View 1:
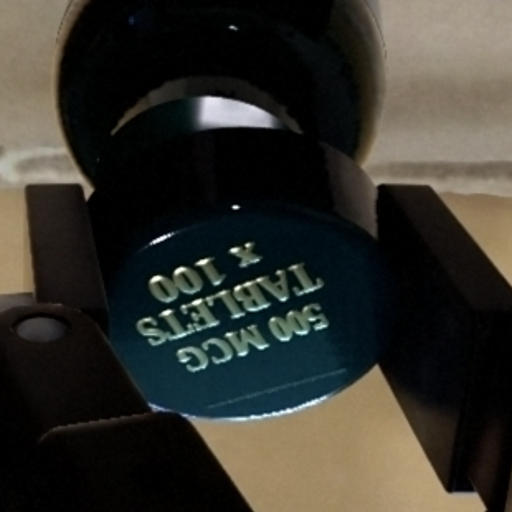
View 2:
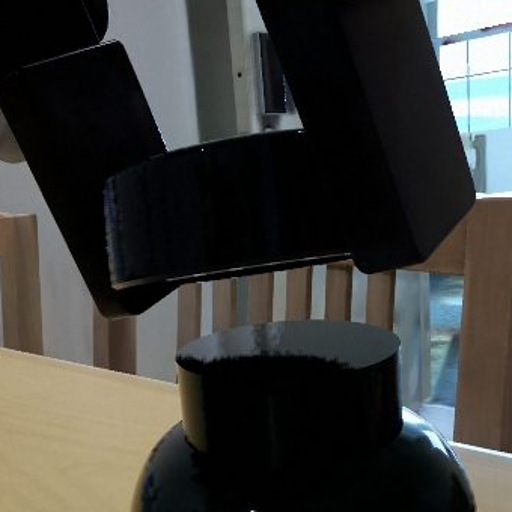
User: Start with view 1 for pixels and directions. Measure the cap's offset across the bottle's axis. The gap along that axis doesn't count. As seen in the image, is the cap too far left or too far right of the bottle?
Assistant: Too far right
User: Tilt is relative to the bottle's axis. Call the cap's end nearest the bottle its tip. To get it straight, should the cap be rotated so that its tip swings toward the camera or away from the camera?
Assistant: Away from the camera
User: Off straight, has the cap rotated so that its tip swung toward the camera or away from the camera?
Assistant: Toward the camera
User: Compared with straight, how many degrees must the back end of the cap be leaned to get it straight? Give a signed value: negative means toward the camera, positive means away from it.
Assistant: -7°
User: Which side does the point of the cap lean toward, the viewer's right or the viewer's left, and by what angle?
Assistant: The viewer's left, 8°
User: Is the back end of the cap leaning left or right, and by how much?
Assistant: Right, 8°
